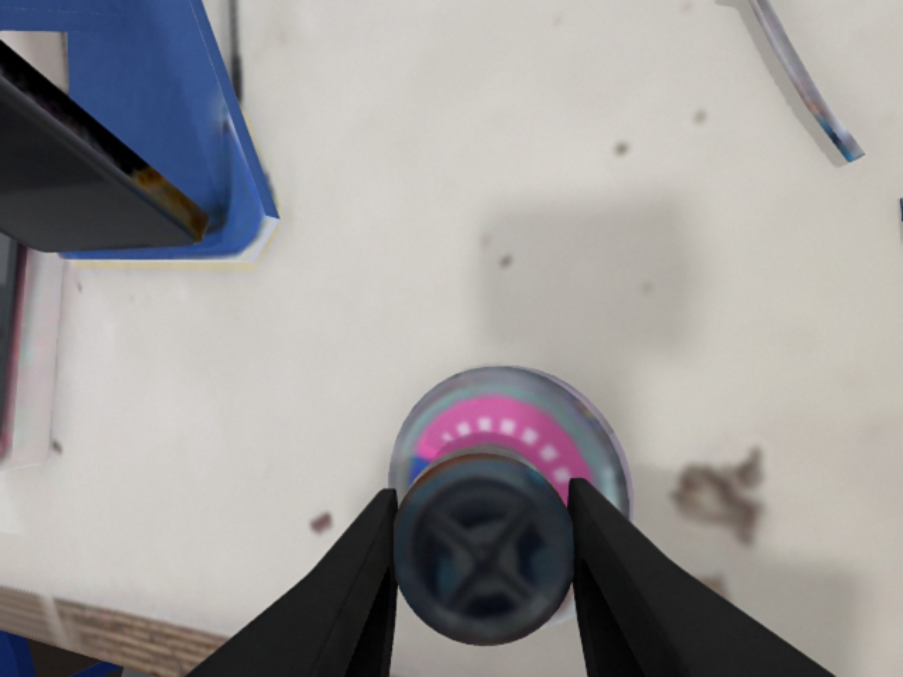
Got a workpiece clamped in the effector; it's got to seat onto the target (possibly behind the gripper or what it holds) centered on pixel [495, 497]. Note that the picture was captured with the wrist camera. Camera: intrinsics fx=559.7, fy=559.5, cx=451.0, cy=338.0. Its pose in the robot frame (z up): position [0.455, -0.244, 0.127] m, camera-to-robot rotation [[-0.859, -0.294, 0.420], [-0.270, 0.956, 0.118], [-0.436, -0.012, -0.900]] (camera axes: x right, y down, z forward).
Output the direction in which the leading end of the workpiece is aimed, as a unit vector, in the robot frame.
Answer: [0.37, 0.15, -0.92]
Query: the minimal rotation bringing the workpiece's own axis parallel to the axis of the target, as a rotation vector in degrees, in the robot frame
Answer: [-9, 22, 0]
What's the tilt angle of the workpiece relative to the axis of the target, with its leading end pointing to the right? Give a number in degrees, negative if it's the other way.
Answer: -24
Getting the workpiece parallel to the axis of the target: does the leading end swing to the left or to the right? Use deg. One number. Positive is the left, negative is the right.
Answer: -24
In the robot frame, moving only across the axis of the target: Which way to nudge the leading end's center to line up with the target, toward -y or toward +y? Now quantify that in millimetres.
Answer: 5 mm -y
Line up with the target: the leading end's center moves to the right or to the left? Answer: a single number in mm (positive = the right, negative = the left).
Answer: 0
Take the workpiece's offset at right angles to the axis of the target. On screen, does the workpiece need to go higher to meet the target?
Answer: Yes
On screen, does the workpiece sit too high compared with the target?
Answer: No
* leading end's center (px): [482, 534]
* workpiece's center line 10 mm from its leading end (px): [483, 550]
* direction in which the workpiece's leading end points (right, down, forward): [0.04, 0.04, 1.00]
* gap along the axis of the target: 8 mm
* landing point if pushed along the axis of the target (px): [496, 523]
